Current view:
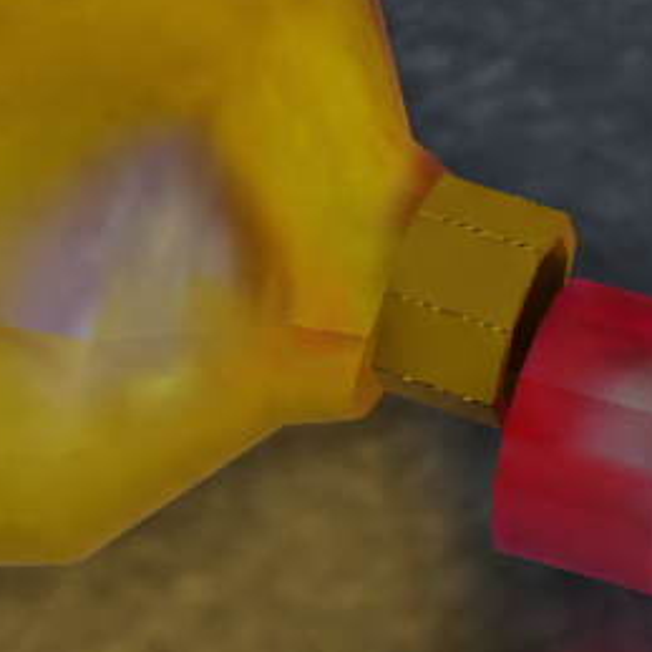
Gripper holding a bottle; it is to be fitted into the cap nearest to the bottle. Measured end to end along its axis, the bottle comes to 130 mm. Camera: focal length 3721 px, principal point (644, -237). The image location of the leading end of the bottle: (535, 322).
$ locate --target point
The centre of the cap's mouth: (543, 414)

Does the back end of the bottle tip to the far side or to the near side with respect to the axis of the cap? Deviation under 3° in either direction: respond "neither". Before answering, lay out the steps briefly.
Leading end at (535, 322)
30 mm back along its center line: (136, 189)
If it were straight, that would be at (136, 210)
The difference has a component of 6.7 px to the near side
At about 5.03 px/mm, that's 6.7 / 5.03 = 1.3 mm
Its back end leans asin(1.3 / 30) = 2° that way, so its leading end points to the far side
=> neither
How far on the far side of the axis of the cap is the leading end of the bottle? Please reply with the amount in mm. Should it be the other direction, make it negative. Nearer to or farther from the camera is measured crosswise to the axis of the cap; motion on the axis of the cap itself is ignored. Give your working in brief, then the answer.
Leading end at (535, 322), cap at (543, 414)
Gap along the axis ≈ 1.6 mm
Pushed straight in, it lands at (557, 328)
Its miss has a component of 9.4 px to the near side
Scale that way ≈ 3.49 px/mm
Offset = 9.4 / 3.49 = 2.7 mm
=> -2.7
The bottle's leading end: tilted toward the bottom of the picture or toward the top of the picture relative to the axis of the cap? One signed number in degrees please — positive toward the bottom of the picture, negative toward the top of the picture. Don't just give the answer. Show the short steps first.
Leading end at (535, 322)
30 mm back along its center line: (136, 189)
If it were straight, that would be at (136, 210)
The difference has a component of 19.5 px toward the top of the picture
At about 14.44 px/mm, that's 19.5 / 14.44 = 1.4 mm
Its back end leans asin(1.4 / 30) = 3° that way, so its leading end points toward the bottom of the picture
=> 3
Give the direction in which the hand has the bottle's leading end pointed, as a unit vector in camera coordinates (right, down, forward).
[0.94, 0.28, -0.22]
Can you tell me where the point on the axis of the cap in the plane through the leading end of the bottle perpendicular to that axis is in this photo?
(521, 408)
